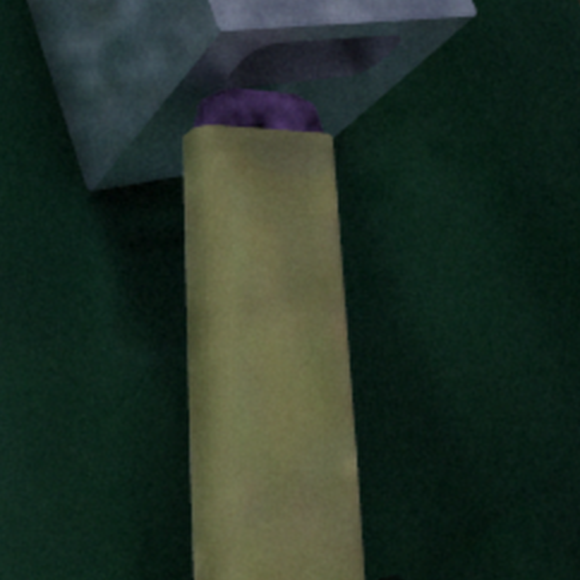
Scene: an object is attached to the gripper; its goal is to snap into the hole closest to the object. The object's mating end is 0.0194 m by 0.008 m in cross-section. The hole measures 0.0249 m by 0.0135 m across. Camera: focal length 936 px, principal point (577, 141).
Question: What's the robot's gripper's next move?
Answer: Tilt the object's back end 15° right, pivoting on its leading end. Twist it 3° clockwise, as seen from its back end. Shift the object 9.1 mm right and 2.2 mm away from the camera. Then push it straight in.
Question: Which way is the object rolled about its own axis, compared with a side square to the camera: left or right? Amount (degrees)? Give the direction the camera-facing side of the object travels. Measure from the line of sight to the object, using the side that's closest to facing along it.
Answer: 23° right
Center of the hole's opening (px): (316, 60)
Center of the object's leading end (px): (258, 96)
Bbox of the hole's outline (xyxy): [225, 35, 399, 87]
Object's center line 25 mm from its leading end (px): (267, 277)
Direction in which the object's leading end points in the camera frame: [-0.13, -0.96, 0.26]
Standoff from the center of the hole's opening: 3.0 mm
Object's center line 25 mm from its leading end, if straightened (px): (319, 265)
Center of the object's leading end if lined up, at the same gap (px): (323, 80)
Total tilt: 15°
